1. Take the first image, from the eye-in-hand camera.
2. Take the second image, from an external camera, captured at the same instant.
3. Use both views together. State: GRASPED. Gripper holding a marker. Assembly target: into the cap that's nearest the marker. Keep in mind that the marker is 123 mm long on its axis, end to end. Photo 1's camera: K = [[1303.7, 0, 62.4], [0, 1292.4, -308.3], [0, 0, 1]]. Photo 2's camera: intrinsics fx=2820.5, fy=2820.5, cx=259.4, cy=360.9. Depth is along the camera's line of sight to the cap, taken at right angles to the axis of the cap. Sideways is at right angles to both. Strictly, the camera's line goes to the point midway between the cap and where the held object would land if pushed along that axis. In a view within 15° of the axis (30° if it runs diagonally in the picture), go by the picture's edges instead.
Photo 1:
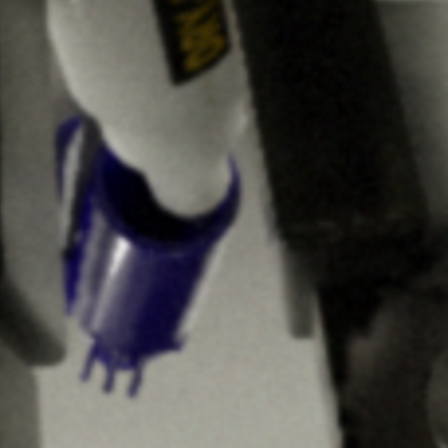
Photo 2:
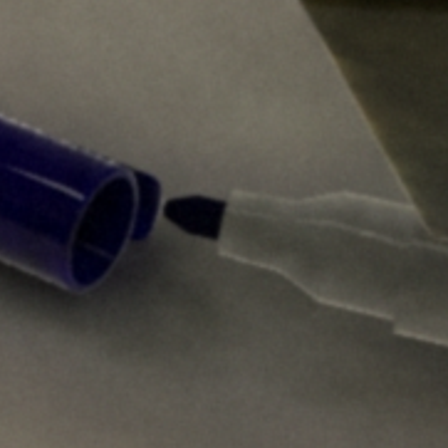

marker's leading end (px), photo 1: (199, 216)
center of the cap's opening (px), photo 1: (166, 179)
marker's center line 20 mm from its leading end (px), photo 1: (172, 104)
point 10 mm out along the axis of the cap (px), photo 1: (182, 129)
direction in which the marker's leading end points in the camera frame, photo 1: [0.18, 0.73, 0.65]
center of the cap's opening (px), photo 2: (102, 231)
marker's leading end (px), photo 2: (162, 207)
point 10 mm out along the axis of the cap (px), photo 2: (176, 262)
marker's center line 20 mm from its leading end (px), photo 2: (336, 247)
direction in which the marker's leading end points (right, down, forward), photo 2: [-0.96, -0.23, 0.15]
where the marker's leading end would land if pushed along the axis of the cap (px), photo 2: (99, 180)
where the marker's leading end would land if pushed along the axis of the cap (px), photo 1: (185, 255)
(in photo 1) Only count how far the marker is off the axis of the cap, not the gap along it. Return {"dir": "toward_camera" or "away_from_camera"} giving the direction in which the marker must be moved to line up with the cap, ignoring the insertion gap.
{"dir": "away_from_camera"}
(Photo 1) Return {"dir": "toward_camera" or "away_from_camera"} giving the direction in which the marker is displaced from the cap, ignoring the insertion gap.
{"dir": "toward_camera"}
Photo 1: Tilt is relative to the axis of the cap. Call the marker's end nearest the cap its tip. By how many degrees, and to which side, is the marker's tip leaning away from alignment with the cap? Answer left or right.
15 degrees, right
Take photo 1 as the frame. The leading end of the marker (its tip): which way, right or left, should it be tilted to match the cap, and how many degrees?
Left, 15°
